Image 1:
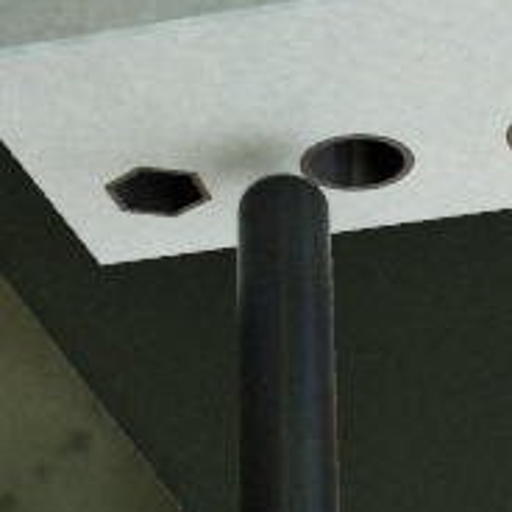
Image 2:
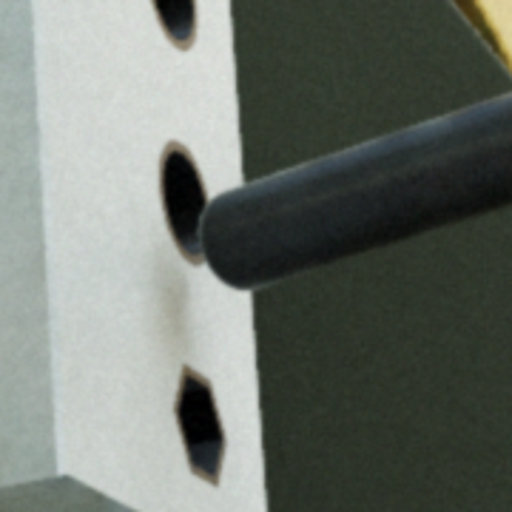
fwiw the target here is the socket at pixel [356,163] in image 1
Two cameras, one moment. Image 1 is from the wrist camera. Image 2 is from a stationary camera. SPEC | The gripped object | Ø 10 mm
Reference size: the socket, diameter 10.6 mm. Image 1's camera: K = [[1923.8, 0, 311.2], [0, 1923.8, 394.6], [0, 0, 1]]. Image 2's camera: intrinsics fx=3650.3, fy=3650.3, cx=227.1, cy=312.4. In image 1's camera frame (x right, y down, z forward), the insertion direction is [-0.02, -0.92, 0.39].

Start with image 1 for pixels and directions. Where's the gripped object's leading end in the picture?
(283, 191)

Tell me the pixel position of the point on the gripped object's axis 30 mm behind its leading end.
(286, 425)

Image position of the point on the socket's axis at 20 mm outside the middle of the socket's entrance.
(363, 326)

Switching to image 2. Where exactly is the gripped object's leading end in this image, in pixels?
(215, 248)

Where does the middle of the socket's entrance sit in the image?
(185, 203)

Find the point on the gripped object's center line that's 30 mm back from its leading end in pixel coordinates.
(481, 159)

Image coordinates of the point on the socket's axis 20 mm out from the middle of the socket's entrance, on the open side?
(372, 162)

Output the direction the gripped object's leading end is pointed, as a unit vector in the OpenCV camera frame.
[-0.83, 0.27, 0.50]

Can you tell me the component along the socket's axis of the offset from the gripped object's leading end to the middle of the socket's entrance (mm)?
4.9 mm

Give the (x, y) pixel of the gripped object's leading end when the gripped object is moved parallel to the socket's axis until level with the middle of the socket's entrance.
(170, 258)

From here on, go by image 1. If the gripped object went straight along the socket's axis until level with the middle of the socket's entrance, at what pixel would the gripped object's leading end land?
(282, 152)

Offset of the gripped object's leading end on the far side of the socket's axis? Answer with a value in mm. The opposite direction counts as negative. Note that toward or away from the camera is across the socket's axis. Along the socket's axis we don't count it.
-3.0

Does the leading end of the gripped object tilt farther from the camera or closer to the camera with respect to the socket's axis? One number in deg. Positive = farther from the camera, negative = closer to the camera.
10

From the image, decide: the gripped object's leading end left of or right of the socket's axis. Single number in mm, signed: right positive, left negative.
-8.2

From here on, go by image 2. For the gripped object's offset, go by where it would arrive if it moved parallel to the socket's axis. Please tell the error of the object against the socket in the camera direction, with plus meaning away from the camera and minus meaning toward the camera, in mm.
-7.1 mm

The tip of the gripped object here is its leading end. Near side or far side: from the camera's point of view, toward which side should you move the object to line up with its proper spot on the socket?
Far side

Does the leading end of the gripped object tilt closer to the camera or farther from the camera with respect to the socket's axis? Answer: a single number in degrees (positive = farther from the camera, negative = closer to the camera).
8
